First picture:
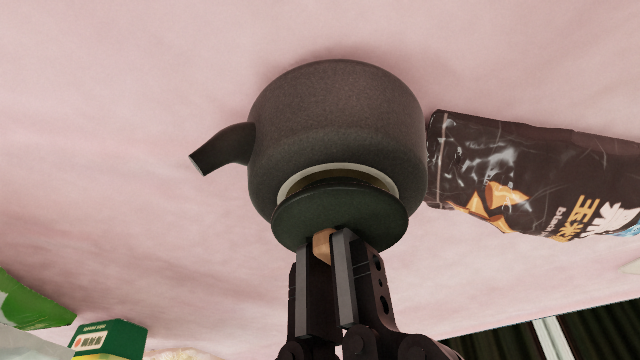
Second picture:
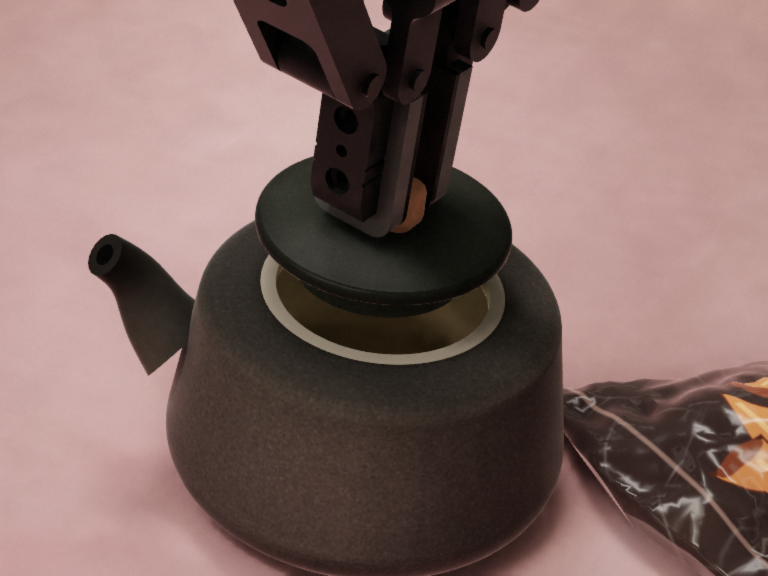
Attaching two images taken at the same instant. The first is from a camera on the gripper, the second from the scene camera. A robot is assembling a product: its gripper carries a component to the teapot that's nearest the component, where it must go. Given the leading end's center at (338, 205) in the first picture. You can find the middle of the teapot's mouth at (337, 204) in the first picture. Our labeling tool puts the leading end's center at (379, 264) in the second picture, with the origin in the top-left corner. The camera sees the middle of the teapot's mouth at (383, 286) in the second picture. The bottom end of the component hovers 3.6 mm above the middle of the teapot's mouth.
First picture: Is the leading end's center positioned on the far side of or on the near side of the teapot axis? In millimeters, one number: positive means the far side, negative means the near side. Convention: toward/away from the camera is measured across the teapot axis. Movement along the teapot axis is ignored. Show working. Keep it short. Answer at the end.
The first picture: leading end at (338, 205), teapot at (337, 204)
The second picture: leading end at (379, 264), teapot at (383, 286)
Let g be the gap along the axis, d the offset away from the first picture's camera, and s the offset to the right in the first picture
s ≈ 0.2 mm
In the first picture it looks 0.6 mm out along the axis: 0.81 g + 0.59 d = 0.6
In the second picture it looks 5.1 mm out along the axis: 0.81 g - 0.53 d + 0.27 s = 5.1
Solving: g = 3.6 mm, d = -4.0 mm
Answer: -4.0
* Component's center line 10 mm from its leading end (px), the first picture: (339, 223)
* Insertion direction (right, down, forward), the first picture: [-0.01, -0.77, 0.64]
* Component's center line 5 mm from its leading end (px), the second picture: (381, 247)
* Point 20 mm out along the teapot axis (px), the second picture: (391, 217)
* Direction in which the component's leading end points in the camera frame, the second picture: [-0.10, 0.80, 0.59]
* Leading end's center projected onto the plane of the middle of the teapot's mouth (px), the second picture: (377, 276)
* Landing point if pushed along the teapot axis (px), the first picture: (337, 199)
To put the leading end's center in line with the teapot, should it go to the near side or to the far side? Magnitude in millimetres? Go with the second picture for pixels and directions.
3.7 mm to the near side
